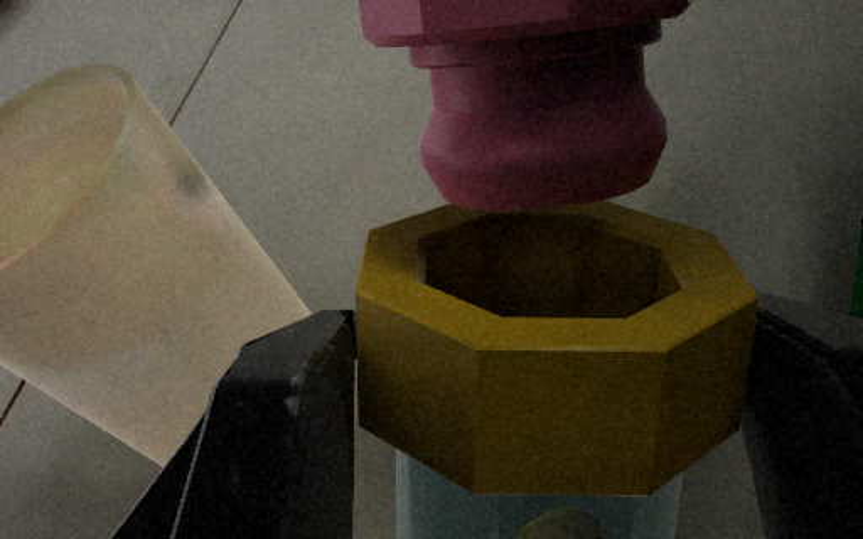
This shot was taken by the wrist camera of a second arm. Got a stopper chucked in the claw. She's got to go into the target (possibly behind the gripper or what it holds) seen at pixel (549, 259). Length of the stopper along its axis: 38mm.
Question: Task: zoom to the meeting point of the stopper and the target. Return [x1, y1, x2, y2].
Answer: [300, 0, 770, 470]
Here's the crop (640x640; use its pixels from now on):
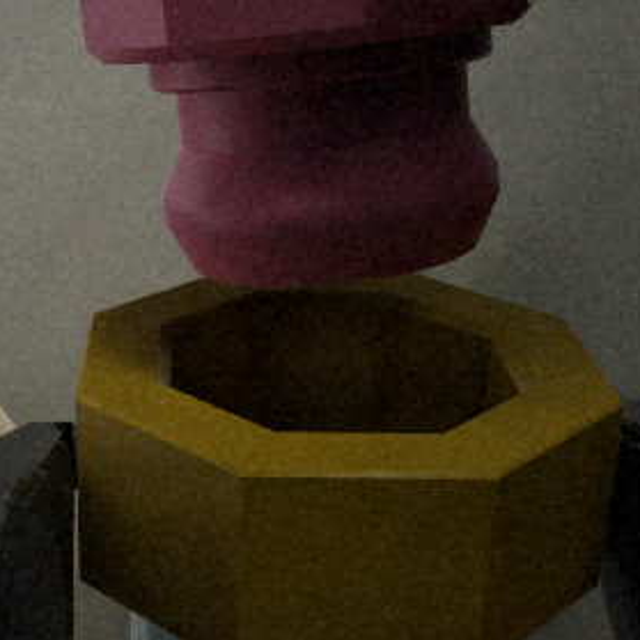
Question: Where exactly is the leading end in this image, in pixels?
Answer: (333, 256)
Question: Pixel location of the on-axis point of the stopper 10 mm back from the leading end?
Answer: (321, 103)
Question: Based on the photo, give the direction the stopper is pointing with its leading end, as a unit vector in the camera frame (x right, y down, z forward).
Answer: [0.11, 0.96, 0.25]
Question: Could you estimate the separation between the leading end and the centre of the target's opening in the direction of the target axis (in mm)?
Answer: 7.1
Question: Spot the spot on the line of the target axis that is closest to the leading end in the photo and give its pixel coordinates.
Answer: (345, 255)
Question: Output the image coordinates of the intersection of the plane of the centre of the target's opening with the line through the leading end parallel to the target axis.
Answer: (328, 354)
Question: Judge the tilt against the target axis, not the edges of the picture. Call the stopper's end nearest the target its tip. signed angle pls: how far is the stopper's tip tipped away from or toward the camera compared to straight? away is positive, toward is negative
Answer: -8°
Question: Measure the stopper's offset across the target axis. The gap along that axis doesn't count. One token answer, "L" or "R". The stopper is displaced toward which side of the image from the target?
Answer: L
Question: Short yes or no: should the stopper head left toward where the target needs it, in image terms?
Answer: No
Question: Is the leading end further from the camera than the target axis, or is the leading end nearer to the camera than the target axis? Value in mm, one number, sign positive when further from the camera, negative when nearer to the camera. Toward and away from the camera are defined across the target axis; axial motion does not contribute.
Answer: -0.2
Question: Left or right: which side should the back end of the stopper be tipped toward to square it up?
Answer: Right
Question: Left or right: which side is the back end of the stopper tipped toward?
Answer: Left
